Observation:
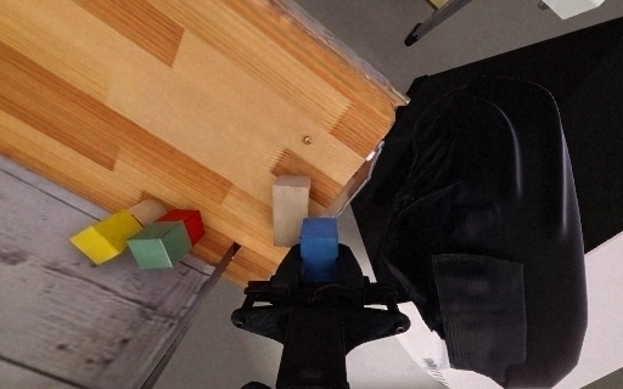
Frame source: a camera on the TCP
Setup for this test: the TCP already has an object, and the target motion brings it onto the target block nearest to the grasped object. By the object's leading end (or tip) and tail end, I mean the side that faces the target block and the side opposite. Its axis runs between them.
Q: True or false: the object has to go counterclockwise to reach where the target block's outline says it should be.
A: False.

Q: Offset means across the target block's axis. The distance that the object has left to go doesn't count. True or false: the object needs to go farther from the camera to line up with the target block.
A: False

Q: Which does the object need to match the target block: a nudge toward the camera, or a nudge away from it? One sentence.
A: It needs a nudge toward the camera.

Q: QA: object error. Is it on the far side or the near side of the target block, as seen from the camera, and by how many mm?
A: Far side, 23.0 mm

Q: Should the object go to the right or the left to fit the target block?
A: It should go to the left.
